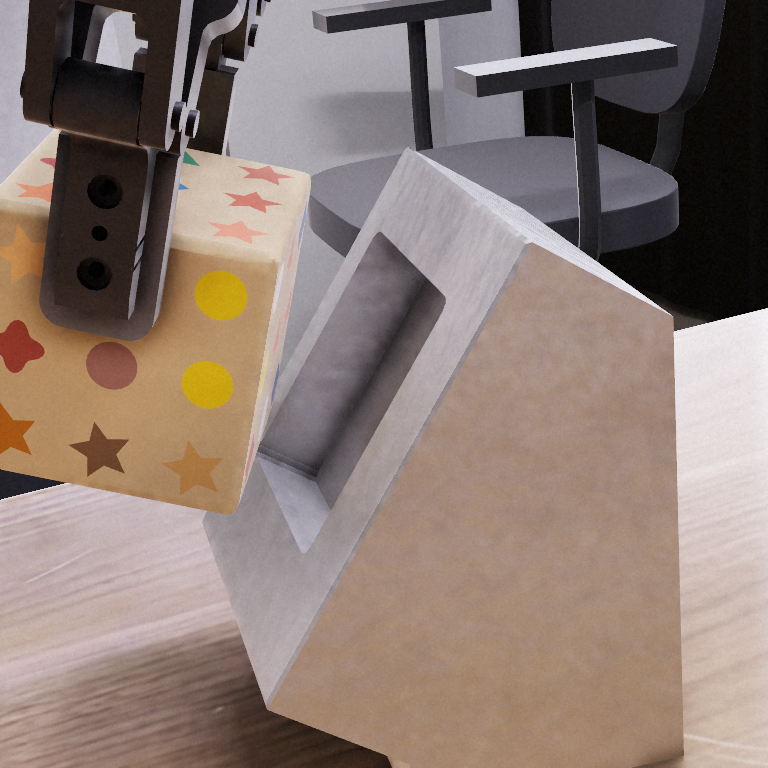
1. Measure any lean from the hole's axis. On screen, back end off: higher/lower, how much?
Lower, 14°

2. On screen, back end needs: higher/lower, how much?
Higher, 14°

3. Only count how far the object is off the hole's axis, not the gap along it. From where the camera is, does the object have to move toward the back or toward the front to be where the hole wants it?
front

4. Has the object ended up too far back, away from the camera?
Yes

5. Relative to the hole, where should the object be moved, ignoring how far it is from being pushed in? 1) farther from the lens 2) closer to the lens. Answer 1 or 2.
2

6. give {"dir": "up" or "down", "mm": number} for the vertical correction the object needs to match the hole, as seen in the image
{"dir": "down", "mm": 2}

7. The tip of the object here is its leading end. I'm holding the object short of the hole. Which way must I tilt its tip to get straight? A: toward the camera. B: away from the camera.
B

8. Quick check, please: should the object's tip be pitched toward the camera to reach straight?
No

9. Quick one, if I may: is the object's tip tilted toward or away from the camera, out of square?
Toward
